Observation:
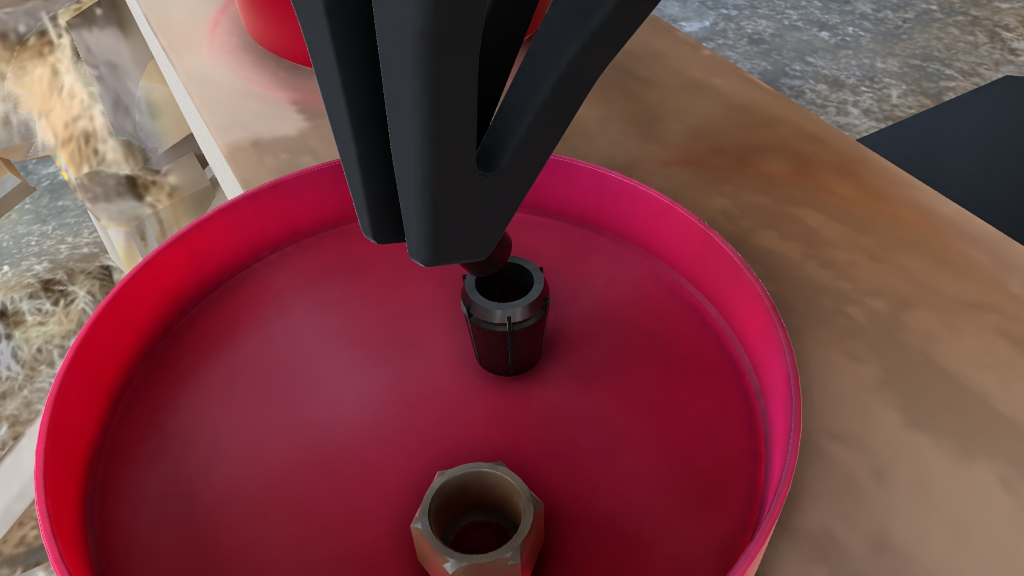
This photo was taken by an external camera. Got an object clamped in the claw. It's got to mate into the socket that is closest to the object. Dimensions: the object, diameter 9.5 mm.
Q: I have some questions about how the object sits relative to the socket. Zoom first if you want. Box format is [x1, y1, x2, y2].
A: [420, 210, 560, 350]
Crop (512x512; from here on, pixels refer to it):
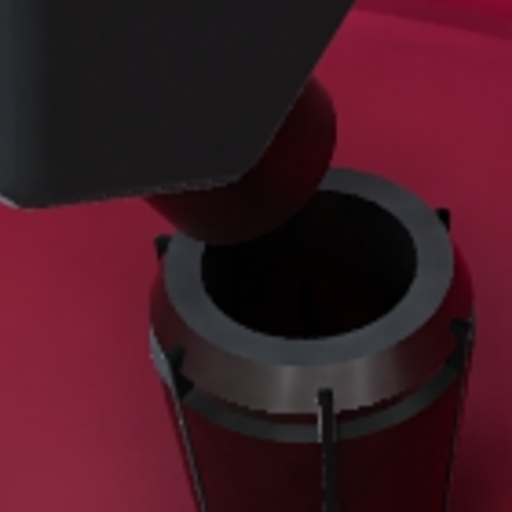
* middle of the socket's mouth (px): (308, 262)
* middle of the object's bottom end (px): (249, 155)
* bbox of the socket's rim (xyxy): [199, 190, 417, 339]
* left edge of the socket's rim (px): (199, 270)
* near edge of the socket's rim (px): (314, 340)
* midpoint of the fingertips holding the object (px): (19, 146)
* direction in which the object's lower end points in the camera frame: [0.45, 0.42, 0.79]
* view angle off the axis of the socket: 47 deg
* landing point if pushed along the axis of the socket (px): (254, 229)
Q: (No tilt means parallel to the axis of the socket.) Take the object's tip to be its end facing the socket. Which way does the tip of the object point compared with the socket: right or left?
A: Right
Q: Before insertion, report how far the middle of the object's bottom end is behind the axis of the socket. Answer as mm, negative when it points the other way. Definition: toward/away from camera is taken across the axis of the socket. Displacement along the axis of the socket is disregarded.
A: 3
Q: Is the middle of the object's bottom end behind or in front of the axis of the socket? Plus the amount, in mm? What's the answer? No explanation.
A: 3 mm behind
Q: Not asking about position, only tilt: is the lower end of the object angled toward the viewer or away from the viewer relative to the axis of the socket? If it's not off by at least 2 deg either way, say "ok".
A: away
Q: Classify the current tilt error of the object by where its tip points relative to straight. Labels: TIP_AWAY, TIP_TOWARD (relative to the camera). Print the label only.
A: TIP_AWAY
